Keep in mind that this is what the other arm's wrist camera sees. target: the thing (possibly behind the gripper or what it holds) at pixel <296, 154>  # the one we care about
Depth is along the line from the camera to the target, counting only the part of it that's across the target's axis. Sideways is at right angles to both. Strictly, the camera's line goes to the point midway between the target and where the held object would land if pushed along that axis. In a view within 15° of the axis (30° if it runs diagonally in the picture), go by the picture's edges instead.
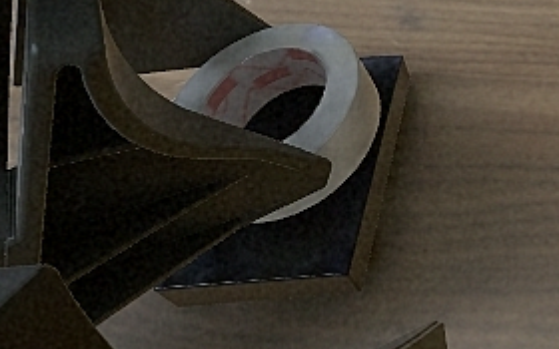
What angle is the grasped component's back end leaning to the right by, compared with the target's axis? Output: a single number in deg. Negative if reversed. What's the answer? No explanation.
-3
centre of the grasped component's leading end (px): [293, 132]
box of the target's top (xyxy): [149, 53, 403, 292]
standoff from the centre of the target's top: 10 mm
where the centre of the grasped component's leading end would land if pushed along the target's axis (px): [302, 145]
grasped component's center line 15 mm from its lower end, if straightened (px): [280, 113]
